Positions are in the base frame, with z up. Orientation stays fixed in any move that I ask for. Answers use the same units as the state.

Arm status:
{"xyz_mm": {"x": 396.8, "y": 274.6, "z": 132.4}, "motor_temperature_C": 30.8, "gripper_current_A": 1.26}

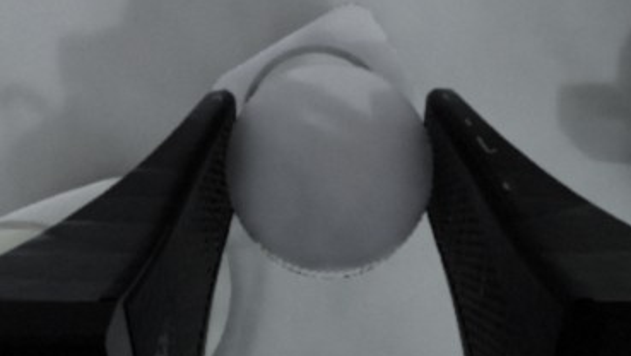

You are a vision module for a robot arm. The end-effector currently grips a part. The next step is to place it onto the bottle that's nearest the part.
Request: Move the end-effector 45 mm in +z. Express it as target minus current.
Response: {"x": 0.0, "y": 0.0, "z": 45.0}
